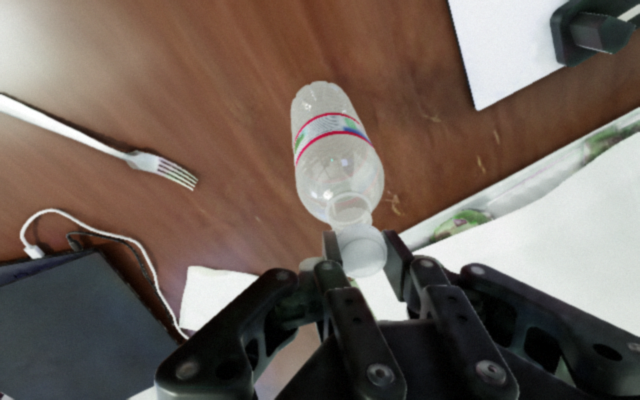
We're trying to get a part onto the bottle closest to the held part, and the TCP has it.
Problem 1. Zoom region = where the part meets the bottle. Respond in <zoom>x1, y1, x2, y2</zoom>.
<zoom>290, 190, 390, 290</zoom>
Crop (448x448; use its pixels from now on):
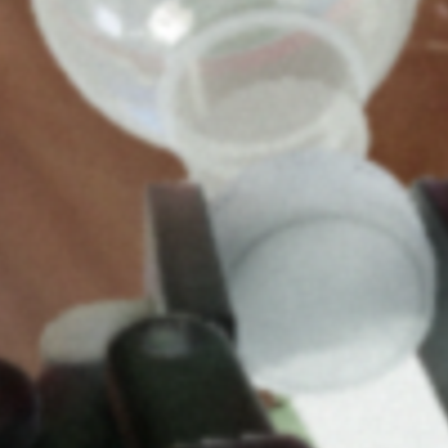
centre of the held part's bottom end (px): (306, 251)
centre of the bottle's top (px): (277, 151)
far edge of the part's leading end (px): (332, 344)
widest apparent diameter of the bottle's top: 187 px
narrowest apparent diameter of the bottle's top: 137 px
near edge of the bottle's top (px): (257, 81)
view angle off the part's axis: 33 degrees
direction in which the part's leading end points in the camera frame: [-0.05, -0.39, 0.92]
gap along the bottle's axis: 16.8 mm
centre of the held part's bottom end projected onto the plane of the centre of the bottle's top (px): (281, 161)
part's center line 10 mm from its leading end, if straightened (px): (323, 312)

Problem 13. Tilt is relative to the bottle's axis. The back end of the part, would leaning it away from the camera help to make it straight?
Yes

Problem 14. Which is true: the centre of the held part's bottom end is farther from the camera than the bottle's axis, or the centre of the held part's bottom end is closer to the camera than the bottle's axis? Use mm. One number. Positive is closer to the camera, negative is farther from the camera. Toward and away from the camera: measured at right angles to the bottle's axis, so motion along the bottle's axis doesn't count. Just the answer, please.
-2.0
